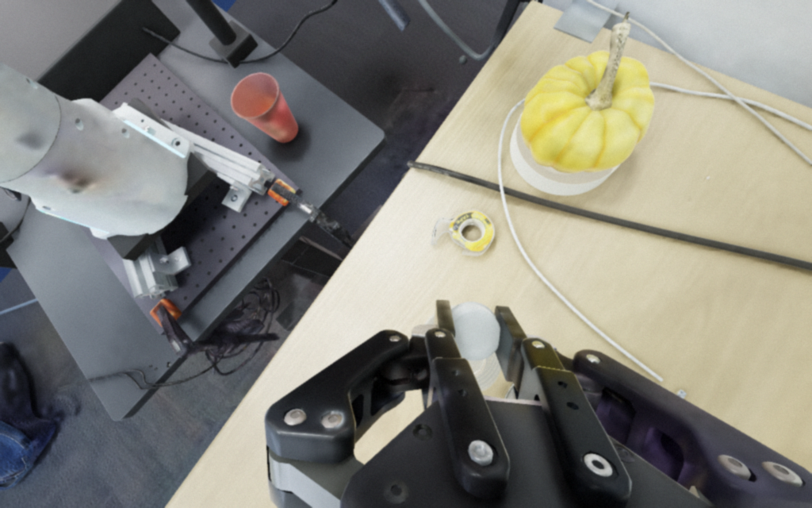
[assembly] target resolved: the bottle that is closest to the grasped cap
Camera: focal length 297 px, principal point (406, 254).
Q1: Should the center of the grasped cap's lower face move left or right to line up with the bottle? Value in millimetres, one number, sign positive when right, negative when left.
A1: -3.5

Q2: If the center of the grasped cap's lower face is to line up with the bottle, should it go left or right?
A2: Left

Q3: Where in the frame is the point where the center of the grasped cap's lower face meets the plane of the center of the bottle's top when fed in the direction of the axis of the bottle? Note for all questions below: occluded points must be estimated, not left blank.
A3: (468, 326)

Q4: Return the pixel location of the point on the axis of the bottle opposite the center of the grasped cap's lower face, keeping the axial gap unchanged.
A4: (465, 361)

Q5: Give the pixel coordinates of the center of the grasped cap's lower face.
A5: (470, 328)

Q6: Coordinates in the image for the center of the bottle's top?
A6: (463, 355)

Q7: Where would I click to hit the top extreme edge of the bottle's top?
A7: (462, 334)

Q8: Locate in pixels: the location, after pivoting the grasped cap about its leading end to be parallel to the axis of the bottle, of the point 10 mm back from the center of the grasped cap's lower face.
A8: (472, 329)

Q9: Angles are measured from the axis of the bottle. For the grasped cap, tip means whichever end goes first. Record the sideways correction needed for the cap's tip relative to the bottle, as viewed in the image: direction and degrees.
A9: Right, 4°

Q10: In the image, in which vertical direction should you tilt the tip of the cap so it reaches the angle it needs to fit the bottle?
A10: Down

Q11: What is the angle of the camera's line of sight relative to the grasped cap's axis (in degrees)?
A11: 19°

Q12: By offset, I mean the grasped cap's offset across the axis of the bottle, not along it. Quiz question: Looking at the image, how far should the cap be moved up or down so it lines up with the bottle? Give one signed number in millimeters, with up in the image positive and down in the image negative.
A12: -17.3 mm

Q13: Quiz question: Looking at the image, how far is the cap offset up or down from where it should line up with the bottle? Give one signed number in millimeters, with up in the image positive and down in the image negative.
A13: +17.3 mm

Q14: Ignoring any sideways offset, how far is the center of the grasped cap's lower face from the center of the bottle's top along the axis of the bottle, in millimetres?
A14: Unclear when looking along the axis: about 20 to 41 mm. A look from the side would settle it.
